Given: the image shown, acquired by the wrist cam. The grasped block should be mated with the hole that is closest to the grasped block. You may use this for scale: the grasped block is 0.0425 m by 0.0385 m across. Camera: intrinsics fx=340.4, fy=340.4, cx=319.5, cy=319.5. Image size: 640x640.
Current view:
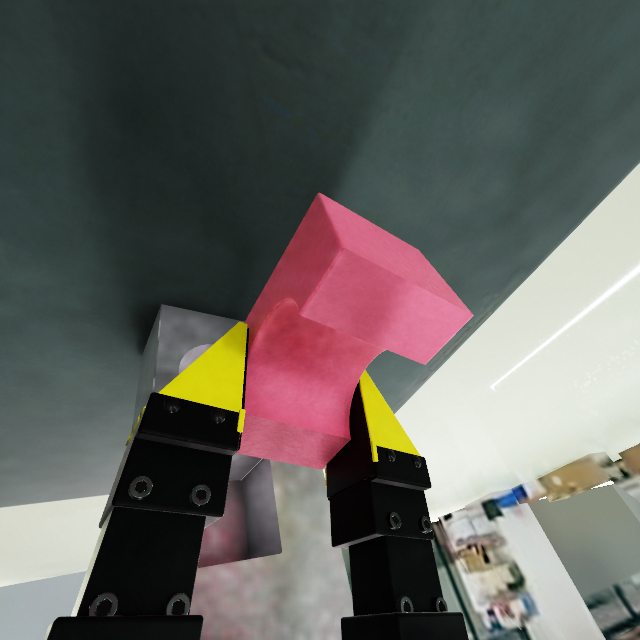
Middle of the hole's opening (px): [225, 502]
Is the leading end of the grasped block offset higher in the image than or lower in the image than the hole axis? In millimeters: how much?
Higher, 19.0 mm
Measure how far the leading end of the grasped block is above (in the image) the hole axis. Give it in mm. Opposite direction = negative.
19.0
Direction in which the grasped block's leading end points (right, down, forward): [-0.51, 0.73, 0.46]
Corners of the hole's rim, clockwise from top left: [169, 453], [269, 452], [282, 553], [162, 574]
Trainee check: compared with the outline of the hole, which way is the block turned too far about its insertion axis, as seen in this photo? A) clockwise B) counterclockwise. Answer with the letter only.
A
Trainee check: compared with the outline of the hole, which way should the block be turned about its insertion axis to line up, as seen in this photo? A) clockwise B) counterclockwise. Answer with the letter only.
B
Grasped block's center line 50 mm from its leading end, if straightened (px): [340, 331]
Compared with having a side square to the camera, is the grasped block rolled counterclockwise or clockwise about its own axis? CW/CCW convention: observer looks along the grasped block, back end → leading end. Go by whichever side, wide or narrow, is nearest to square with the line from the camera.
Counterclockwise
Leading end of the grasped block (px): [269, 413]
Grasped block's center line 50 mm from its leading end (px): [339, 319]
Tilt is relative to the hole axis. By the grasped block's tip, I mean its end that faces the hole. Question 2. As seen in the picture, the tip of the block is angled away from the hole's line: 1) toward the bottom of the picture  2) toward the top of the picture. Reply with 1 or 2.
1
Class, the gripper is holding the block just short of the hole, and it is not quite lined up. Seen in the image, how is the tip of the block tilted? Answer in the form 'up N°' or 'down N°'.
down 7°
